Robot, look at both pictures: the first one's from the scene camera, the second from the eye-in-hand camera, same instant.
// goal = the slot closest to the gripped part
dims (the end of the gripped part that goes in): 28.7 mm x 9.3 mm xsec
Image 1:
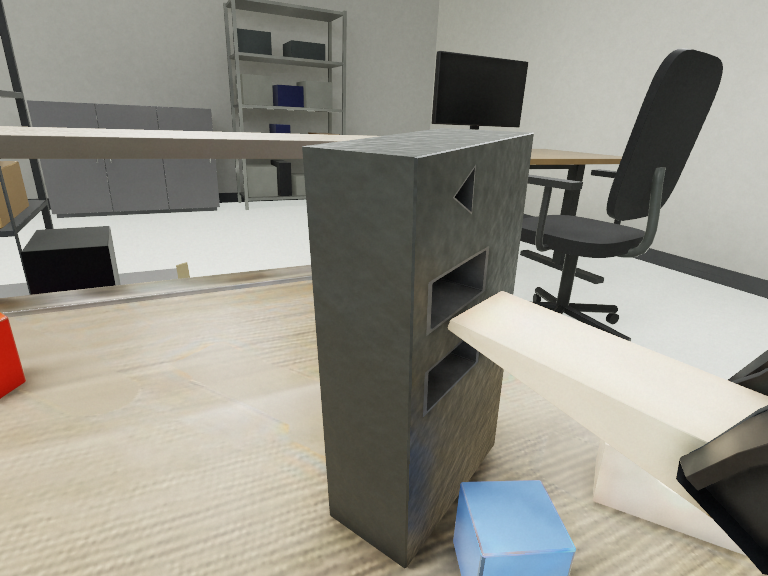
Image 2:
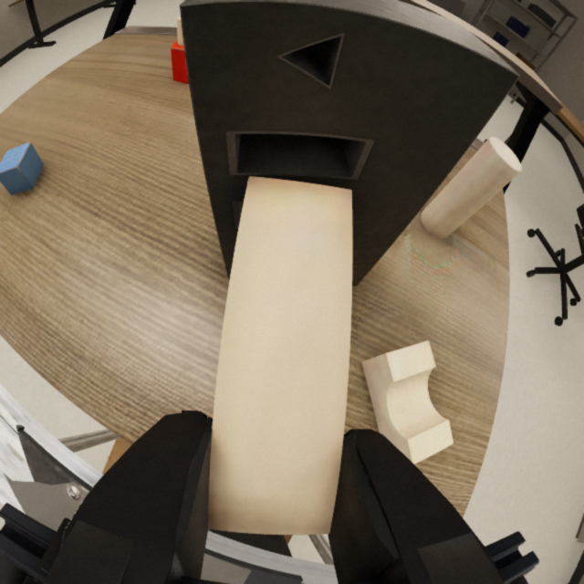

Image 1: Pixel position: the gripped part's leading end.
(475, 307)
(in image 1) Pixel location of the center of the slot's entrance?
(460, 287)
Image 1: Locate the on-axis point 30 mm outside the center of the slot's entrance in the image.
(559, 313)
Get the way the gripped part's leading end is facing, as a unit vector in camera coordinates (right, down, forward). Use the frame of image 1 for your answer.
[-0.71, -0.41, 0.57]
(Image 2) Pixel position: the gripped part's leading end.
(300, 183)
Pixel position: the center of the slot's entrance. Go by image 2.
(299, 155)
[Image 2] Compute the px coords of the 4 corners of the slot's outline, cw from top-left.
(234, 133), (366, 141), (351, 177), (237, 173)
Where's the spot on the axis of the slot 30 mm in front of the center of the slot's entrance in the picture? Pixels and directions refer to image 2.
(308, 250)
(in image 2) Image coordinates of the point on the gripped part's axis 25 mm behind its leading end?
(292, 267)
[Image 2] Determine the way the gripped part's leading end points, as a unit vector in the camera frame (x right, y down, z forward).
[0.09, -0.97, 0.21]
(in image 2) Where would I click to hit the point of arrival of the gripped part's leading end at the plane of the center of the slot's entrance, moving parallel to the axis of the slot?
(299, 170)
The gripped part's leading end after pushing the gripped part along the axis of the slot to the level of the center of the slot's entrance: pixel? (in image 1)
(460, 303)
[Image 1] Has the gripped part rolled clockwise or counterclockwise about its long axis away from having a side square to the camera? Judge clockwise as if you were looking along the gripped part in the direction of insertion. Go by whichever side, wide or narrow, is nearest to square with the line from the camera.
counterclockwise
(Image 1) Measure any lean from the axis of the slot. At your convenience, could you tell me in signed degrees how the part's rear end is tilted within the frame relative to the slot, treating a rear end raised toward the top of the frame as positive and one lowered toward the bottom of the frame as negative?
-11.1°
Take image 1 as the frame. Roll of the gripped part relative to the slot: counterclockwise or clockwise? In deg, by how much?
0.6° clockwise
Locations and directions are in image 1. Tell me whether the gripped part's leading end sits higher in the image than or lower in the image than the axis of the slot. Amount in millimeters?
5 mm lower
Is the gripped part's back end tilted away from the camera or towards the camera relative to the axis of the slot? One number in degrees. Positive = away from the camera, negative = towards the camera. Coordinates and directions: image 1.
-3.0
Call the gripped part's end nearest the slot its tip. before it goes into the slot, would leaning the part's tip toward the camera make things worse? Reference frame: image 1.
no
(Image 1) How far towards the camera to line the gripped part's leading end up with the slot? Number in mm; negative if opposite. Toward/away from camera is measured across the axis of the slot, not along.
3
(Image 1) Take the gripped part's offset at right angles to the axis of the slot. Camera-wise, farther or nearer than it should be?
Farther
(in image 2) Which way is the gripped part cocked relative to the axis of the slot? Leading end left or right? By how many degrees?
9.2° right
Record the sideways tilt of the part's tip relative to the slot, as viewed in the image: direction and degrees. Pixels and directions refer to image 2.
Right, 9.2°
